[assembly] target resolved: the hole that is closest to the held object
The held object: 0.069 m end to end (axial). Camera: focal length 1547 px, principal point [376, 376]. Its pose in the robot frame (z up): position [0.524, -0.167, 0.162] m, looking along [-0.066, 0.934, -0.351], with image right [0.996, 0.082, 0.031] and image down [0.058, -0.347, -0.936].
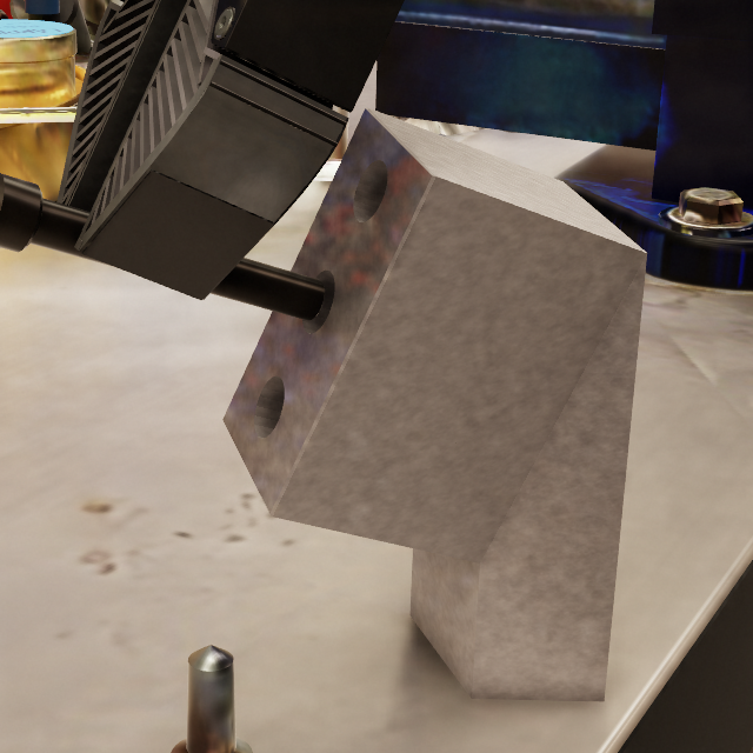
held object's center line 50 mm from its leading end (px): [85, 234]

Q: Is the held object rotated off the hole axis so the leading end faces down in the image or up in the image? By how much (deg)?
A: up, 1°
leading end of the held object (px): [315, 300]

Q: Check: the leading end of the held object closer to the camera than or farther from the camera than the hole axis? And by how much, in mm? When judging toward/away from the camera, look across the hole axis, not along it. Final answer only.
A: farther, 0.1 mm
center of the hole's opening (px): [318, 301]

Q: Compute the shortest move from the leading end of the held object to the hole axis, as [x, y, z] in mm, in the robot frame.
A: [0.0, -0.1, 0.0]

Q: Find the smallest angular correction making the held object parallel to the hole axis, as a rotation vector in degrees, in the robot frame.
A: [-1, -1, -4]
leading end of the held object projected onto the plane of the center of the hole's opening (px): [318, 301]

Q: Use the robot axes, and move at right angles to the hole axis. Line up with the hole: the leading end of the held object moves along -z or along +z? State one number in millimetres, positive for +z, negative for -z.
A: 0.0
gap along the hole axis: 0.8 mm

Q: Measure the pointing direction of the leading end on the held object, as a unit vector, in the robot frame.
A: [0.79, 0.49, -0.36]

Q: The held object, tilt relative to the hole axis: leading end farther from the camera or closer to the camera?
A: farther

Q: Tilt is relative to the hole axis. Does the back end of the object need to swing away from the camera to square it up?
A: Yes

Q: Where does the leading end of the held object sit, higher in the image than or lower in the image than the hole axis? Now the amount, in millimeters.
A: higher, 0.1 mm

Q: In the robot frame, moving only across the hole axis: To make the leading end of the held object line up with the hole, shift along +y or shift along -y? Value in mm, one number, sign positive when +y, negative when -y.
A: -0.1
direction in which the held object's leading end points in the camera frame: [0.82, 0.21, 0.53]
